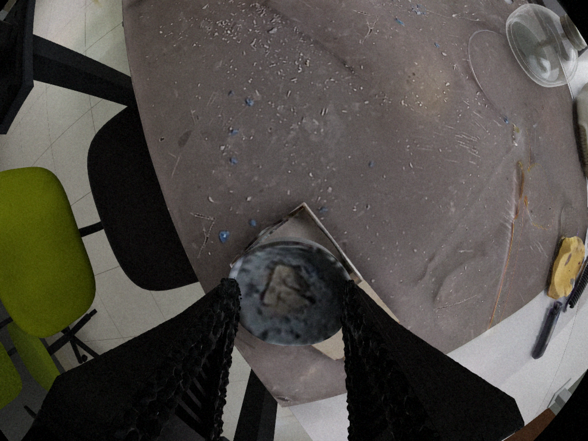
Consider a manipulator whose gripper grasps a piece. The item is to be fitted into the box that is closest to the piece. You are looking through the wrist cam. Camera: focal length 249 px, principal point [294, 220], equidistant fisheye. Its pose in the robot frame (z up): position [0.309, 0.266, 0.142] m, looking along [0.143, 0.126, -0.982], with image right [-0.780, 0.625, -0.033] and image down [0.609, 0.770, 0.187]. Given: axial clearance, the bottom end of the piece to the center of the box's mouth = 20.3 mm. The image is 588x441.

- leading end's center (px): [290, 286]
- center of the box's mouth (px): [297, 274]
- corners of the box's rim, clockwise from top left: [230, 265], [304, 207], [362, 281], [290, 329]
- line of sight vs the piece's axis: 27°
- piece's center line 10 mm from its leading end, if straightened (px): [288, 297]
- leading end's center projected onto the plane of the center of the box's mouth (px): [291, 270]
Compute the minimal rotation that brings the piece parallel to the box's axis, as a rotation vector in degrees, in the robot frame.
[1, 0, 0]
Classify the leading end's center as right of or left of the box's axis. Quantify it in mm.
left, 3.0 mm
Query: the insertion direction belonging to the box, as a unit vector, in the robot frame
[0.00, 0.00, -1.00]
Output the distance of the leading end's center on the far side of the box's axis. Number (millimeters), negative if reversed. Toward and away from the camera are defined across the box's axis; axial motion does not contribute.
-2.6
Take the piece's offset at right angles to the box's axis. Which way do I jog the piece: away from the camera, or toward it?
away
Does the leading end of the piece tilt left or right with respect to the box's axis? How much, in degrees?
left, 1°
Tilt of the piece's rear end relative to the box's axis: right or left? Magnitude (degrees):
right, 1°
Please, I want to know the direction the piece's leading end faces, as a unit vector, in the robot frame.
[0.00, -0.02, -1.00]
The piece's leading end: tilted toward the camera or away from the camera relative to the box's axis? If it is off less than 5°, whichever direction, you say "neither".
neither
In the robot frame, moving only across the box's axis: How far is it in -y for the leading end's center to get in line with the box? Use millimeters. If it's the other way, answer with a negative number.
-3.9
